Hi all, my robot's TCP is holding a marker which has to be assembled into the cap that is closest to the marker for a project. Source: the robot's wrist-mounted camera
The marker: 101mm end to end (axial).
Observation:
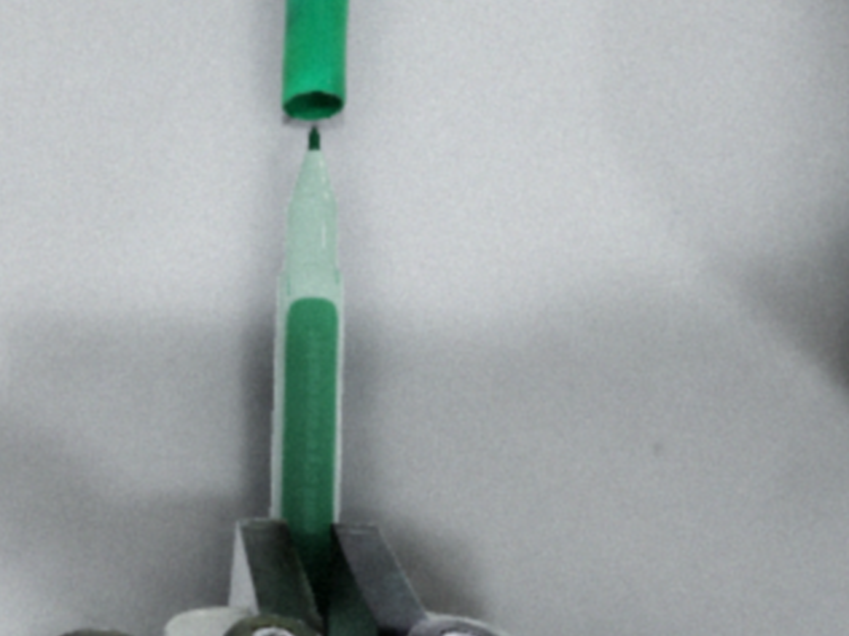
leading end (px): (314, 123)
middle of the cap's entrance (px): (313, 105)
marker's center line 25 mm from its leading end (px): (310, 276)
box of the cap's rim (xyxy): [285, 91, 341, 119]
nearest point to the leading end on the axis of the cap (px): (313, 128)
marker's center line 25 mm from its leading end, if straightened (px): (312, 277)
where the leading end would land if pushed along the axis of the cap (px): (314, 100)

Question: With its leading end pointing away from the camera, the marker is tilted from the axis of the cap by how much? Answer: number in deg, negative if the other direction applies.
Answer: 1

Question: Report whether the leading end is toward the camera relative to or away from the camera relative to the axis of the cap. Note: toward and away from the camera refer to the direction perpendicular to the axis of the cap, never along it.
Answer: toward
